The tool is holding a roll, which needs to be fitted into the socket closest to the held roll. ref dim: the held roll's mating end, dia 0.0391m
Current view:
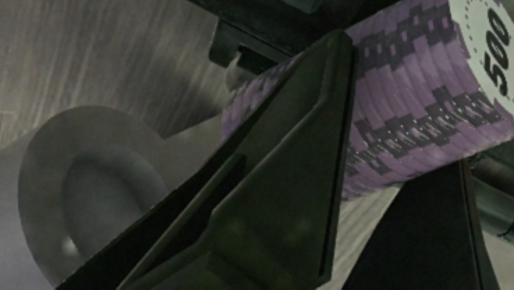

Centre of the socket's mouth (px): [121, 209]
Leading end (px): [275, 150]
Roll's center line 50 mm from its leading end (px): [434, 77]
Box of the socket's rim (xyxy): [60, 143, 175, 280]
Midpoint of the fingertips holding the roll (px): [353, 126]
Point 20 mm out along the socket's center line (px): [167, 185]
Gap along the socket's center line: 64.6 mm
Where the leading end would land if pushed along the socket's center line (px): [111, 233]
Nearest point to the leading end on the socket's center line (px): [281, 126]
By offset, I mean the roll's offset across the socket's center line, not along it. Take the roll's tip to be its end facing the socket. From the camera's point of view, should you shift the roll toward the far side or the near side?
The far side
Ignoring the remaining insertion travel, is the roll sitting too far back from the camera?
No.
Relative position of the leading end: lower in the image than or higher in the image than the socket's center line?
Lower
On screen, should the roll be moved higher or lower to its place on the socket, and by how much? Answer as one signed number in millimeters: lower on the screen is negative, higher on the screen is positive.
+4.9 mm
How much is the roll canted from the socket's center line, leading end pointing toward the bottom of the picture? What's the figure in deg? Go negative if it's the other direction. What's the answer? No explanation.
-1
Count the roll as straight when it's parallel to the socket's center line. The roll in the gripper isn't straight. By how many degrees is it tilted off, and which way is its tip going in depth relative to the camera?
3°, tip away from the camera
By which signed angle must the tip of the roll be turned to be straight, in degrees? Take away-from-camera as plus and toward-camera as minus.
-3°
